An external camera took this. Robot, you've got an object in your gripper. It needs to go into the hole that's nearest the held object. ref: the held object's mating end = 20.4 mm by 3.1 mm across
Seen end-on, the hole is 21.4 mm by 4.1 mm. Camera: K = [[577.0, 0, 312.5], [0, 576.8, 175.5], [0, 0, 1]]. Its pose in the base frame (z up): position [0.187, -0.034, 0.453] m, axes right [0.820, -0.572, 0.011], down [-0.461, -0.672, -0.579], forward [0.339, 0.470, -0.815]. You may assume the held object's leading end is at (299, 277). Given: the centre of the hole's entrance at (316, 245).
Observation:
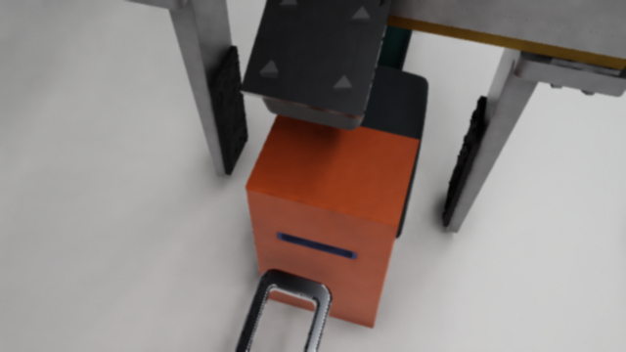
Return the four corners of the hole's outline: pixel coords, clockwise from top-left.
(281, 232), (352, 251), (351, 258), (281, 239)
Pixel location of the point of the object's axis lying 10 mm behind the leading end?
(288, 311)
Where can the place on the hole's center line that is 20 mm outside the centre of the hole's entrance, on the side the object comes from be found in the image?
(295, 308)
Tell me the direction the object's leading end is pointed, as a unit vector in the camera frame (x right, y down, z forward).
[0.27, -0.81, 0.52]
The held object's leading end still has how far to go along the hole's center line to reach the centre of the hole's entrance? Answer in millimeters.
12.5 mm
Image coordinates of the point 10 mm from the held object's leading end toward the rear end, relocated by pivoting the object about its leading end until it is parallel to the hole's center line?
(288, 310)
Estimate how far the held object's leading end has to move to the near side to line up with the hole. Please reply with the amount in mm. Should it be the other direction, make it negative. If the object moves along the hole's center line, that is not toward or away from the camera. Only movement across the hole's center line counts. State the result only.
-3.4
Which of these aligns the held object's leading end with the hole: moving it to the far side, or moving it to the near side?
Far side
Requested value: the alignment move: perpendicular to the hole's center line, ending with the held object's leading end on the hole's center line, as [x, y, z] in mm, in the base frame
[0.7, -0.9, -3.6]
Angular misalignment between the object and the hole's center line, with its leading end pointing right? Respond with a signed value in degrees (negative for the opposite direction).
-1.5
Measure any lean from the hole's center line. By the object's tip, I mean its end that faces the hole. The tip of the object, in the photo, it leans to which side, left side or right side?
left
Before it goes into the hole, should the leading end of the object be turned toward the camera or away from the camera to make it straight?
away
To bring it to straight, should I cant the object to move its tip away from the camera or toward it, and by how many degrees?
Tip away from the camera, 2.7°
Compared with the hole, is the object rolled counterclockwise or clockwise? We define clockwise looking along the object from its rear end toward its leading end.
Clockwise
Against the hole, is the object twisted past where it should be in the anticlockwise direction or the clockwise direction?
clockwise
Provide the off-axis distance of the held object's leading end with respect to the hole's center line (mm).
3.8
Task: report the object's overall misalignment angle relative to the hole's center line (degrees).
3.1
